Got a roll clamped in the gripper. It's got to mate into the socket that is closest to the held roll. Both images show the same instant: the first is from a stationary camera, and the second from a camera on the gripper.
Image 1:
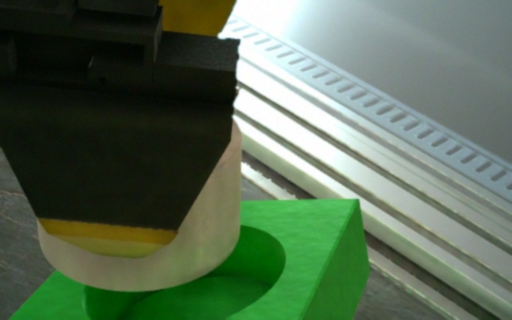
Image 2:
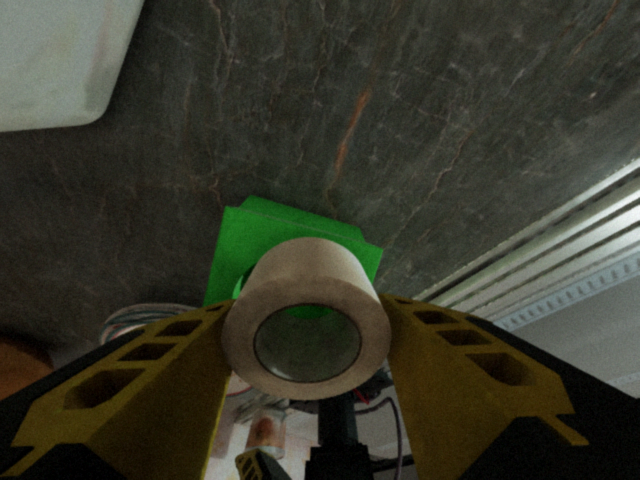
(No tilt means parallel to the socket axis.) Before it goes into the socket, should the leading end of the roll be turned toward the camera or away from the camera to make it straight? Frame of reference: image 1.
toward

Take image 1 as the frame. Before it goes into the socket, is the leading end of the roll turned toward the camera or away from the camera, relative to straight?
away

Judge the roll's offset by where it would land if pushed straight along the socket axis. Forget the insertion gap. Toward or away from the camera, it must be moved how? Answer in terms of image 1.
Toward the camera

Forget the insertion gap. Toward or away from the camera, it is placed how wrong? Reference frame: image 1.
Too far away from the camera
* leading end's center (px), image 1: (141, 229)
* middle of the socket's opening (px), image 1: (183, 273)
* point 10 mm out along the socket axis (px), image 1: (177, 246)
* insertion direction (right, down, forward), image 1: [0.18, 0.91, 0.38]
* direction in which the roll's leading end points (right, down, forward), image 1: [-0.03, 0.86, 0.51]
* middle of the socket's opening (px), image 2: (287, 305)
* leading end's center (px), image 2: (309, 290)
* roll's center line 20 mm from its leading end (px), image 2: (308, 316)
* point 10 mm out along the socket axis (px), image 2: (287, 313)
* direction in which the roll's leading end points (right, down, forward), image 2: [-0.04, -0.36, 0.93]
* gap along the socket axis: 11.9 mm
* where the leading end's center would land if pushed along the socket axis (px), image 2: (307, 283)
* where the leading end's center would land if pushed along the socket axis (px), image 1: (149, 260)

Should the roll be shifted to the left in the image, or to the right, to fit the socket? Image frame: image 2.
It should be shifted to the left.
